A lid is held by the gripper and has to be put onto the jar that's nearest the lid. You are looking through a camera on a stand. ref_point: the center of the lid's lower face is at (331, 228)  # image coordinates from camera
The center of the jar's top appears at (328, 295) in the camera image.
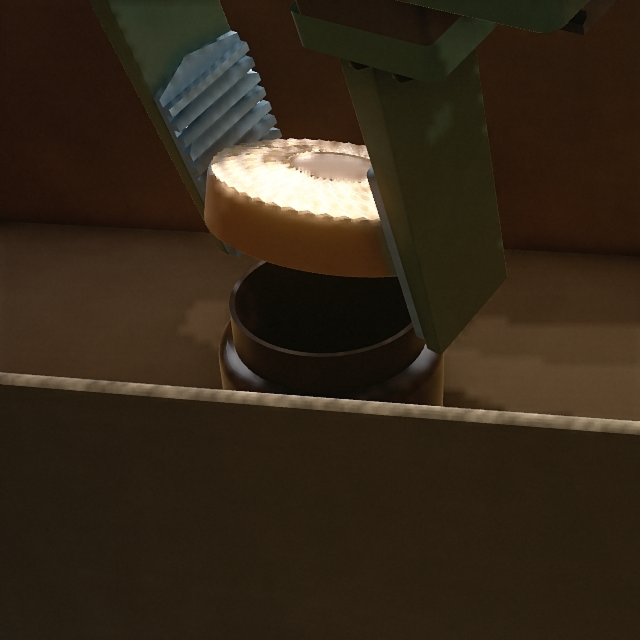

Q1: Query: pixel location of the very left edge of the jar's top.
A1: (228, 301)
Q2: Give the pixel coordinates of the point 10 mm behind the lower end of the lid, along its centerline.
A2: (337, 183)
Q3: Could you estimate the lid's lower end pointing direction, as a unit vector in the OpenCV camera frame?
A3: [-0.11, 0.90, 0.41]
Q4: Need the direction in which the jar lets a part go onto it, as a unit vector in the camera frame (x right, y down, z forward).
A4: [0.05, 0.81, 0.58]
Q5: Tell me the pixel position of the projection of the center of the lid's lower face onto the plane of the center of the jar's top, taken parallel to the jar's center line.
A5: (336, 312)
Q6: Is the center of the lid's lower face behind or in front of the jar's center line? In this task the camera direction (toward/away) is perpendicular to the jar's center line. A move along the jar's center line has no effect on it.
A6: in front
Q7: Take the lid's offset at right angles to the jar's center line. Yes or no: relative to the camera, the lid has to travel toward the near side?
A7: No
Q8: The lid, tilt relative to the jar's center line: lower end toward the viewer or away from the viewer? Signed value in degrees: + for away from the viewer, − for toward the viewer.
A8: -11
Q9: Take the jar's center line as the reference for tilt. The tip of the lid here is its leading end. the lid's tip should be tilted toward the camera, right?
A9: no
